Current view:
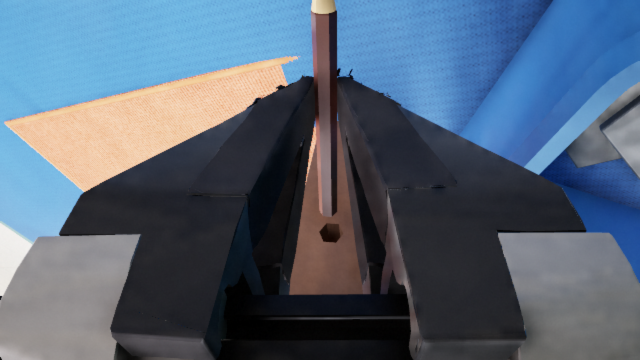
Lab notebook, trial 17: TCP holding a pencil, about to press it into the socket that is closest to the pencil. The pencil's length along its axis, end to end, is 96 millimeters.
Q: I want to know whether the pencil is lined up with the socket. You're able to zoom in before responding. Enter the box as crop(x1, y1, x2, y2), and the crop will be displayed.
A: crop(280, 140, 390, 250)
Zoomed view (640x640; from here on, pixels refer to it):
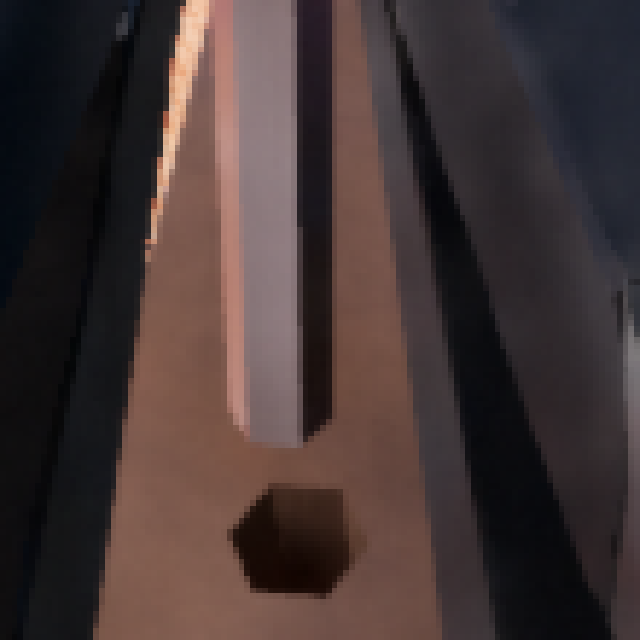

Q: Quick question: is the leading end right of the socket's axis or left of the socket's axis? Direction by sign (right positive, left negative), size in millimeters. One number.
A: +0.1

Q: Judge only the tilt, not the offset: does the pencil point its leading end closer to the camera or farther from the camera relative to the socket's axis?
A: closer

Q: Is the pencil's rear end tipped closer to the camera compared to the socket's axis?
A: no

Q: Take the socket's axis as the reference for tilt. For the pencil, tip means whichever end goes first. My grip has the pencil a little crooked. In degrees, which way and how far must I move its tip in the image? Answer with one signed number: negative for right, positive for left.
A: -5°

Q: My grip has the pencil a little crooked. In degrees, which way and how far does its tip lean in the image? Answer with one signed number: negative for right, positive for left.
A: 5°
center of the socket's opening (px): (298, 539)
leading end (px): (280, 415)
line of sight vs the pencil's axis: 43 degrees
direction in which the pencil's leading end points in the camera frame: [0.02, 0.74, 0.67]
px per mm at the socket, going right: 14.0

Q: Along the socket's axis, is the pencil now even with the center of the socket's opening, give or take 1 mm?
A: no
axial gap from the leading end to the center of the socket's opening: 14.6 mm
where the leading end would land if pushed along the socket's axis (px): (299, 537)
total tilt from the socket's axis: 8 degrees
